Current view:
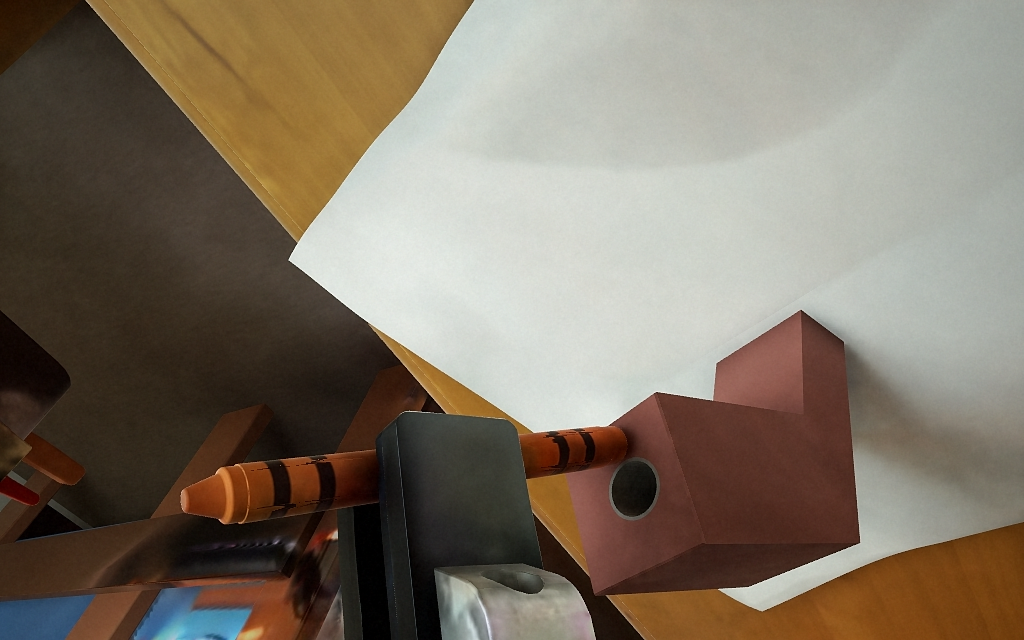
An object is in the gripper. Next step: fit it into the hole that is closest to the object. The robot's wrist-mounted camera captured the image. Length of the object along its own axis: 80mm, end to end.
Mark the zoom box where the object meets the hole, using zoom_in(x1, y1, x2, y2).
zoom_in(470, 320, 730, 580)
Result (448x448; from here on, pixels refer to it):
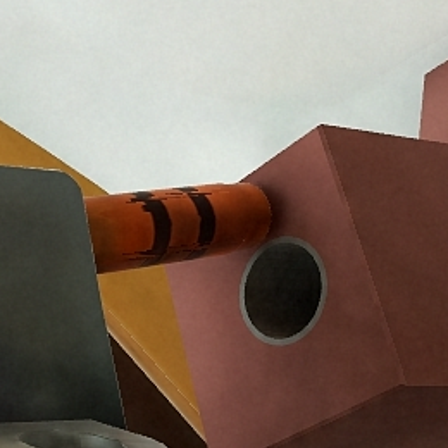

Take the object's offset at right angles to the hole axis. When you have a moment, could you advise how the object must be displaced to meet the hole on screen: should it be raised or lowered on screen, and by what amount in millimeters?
Lowered, 8 mm

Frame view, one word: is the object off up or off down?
up

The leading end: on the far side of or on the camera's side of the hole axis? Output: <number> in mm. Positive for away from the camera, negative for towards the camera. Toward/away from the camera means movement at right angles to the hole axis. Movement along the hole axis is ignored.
5

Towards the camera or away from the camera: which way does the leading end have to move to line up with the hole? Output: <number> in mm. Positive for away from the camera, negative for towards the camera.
-5

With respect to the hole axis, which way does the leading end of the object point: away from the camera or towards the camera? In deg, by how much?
Away, 4°

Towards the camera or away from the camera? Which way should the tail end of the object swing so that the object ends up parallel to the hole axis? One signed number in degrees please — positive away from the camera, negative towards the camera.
4

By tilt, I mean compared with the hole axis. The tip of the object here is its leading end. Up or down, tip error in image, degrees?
Up 9°

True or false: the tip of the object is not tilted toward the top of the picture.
False
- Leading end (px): [245, 215]
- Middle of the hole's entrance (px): [281, 290]
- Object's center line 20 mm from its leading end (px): [113, 233]
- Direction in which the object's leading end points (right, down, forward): [0.78, 0.01, 0.62]
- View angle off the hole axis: 46°
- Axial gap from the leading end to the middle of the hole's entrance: 1 mm
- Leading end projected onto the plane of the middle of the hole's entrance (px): [252, 216]
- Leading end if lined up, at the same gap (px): [274, 290]
